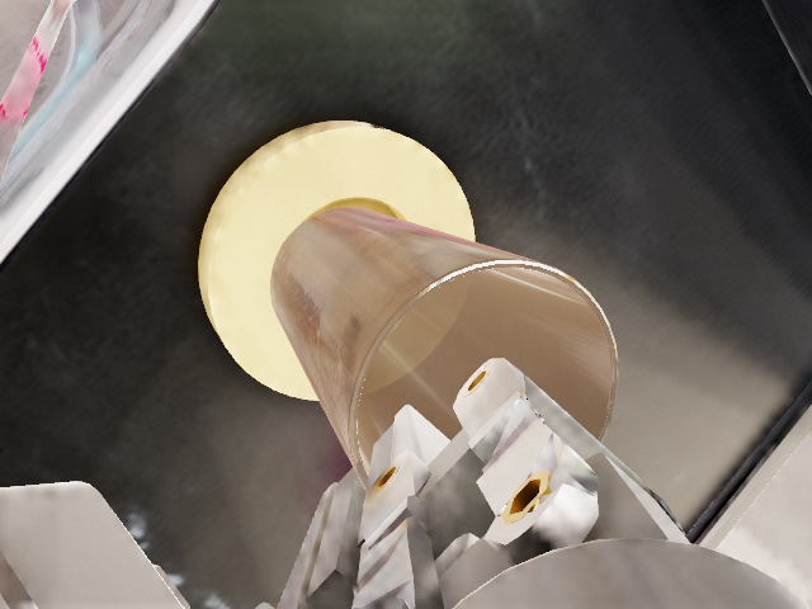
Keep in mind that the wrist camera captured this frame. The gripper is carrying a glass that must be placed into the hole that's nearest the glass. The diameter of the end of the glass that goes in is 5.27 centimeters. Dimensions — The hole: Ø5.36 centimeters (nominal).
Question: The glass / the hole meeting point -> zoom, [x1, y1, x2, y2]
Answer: [220, 110, 630, 520]
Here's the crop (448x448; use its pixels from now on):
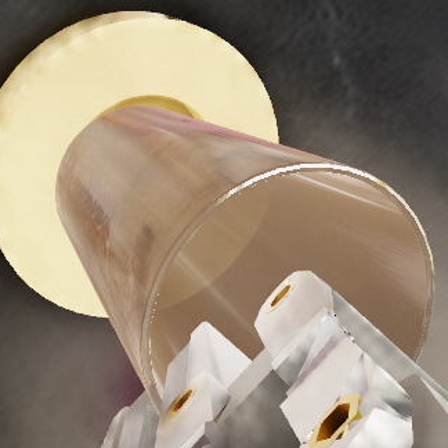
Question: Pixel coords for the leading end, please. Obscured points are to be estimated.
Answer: (134, 185)
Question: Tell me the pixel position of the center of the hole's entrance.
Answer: (144, 177)
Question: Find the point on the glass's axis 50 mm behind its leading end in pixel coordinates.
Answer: (189, 232)
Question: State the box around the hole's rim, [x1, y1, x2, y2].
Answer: [64, 94, 218, 254]
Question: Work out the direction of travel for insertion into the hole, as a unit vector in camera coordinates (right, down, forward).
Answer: [-0.44, -0.35, 0.83]
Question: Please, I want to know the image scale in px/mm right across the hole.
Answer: 2.9
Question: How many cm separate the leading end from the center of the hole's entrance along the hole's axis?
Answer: 0.41 cm
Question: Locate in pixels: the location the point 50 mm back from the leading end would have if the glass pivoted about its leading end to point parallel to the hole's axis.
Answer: (204, 246)
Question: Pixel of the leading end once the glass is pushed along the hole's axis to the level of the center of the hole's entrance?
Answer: (129, 181)
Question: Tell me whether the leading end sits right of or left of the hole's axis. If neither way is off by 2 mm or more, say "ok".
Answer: Left
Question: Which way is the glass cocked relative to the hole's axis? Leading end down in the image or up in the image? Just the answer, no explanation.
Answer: Down
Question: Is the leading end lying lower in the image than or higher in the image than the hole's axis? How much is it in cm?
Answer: Lower, 0.07 cm
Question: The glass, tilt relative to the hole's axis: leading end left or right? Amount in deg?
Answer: Right, 5 degrees
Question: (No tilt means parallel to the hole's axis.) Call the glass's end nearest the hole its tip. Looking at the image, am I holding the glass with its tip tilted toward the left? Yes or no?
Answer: No
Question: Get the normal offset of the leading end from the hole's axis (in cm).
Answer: 0.54 cm
